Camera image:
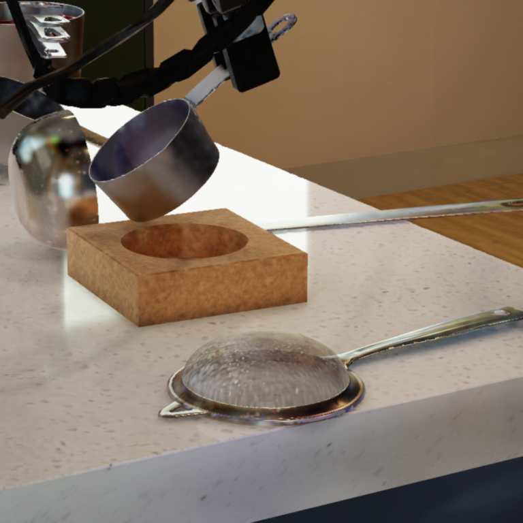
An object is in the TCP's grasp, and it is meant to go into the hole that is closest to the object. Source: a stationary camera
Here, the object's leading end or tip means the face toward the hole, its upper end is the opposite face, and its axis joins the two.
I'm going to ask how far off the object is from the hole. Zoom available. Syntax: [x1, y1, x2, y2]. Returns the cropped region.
[50, 120, 280, 350]
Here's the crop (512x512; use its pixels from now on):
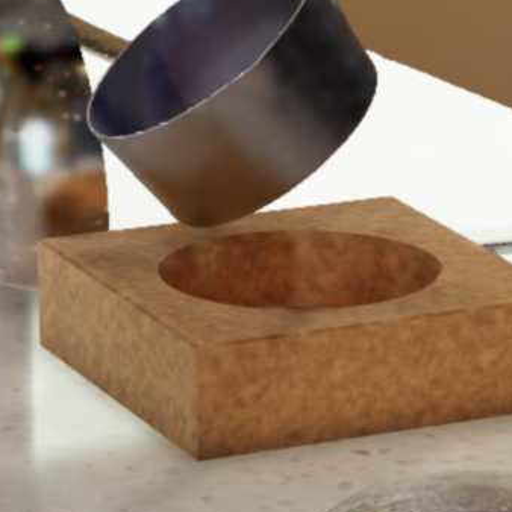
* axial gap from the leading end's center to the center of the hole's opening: 21 mm
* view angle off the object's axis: 68 degrees
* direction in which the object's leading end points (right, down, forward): [0.56, 0.72, 0.42]
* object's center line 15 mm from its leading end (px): (234, 89)
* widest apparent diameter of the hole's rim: 282 px
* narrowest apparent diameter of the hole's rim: 80 px
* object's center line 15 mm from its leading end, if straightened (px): (276, 72)
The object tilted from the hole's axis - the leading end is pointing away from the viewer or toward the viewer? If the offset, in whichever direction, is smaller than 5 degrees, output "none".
away
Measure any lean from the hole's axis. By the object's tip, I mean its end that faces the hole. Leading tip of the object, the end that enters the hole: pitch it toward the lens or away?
Toward the lens
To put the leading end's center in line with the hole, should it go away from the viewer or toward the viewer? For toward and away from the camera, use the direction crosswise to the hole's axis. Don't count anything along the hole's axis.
toward
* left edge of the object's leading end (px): (174, 208)
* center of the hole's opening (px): (300, 268)
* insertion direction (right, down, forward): [-0.01, 0.96, 0.29]
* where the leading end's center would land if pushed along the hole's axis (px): (277, 245)
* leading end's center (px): (277, 144)
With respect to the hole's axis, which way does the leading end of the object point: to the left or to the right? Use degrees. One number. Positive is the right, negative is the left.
35
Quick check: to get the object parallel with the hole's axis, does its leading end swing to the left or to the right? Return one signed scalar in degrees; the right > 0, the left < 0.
-35
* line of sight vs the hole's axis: 74 degrees
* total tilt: 37 degrees
